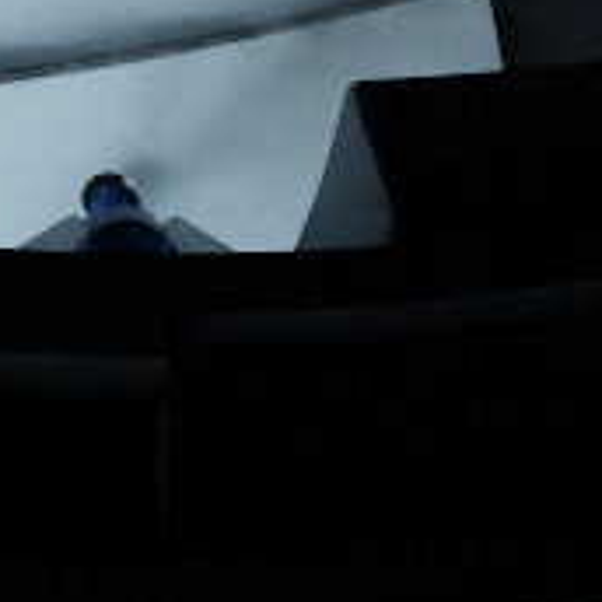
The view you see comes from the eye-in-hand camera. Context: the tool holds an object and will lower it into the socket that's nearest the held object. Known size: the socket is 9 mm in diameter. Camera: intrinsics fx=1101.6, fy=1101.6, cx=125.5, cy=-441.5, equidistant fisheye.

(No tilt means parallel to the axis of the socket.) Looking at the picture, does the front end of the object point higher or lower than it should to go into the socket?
higher
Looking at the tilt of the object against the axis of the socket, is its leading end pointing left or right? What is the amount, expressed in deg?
5° right
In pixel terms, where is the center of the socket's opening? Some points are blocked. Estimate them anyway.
[109, 197]
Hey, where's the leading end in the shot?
[115, 205]
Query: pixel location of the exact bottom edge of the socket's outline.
[109, 223]
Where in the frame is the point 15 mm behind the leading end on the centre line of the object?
[120, 232]
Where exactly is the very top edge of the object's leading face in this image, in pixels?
[115, 182]
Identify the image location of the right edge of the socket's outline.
[136, 197]
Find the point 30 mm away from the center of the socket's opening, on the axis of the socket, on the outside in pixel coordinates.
[139, 237]
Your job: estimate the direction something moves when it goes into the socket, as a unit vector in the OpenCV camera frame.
[-0.15, 0.37, 0.92]
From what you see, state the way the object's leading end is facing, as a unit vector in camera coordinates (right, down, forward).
[-0.06, 0.29, 0.95]
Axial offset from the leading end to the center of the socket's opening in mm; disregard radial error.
Hard to tell when looking along the axis: roughly 0 to 13 mm. A look from the side would help.
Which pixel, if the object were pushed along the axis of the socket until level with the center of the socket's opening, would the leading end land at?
[110, 198]
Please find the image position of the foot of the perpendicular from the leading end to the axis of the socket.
[114, 204]
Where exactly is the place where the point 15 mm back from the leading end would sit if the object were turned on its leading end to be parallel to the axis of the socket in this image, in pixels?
[130, 224]
